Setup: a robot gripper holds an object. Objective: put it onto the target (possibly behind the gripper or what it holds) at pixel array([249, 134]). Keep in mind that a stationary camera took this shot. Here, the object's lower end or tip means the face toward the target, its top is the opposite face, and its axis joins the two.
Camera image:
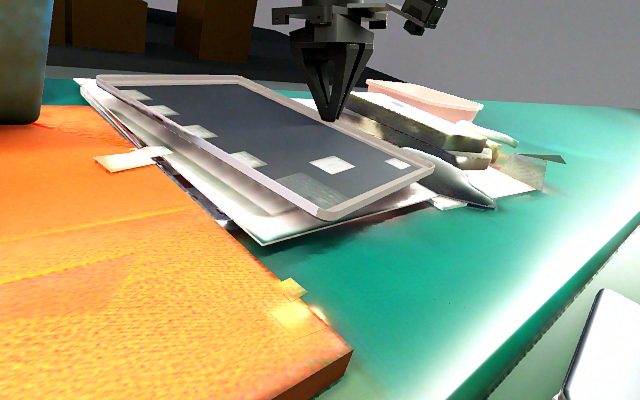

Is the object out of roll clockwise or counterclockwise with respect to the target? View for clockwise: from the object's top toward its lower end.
Counterclockwise

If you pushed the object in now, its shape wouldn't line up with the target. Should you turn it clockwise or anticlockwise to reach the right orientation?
Turn it clockwise.

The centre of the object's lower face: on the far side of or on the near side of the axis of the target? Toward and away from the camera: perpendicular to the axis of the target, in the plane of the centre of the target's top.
Near side

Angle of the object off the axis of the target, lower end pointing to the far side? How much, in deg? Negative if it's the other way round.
1
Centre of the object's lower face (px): (266, 130)
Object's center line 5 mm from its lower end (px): (268, 124)
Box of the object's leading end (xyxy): [92, 82, 434, 227]
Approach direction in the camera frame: [-0.25, 0.87, 0.43]
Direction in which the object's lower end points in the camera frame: [-0.24, 0.86, 0.44]
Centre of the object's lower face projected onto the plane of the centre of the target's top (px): (263, 146)
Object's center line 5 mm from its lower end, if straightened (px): (268, 124)
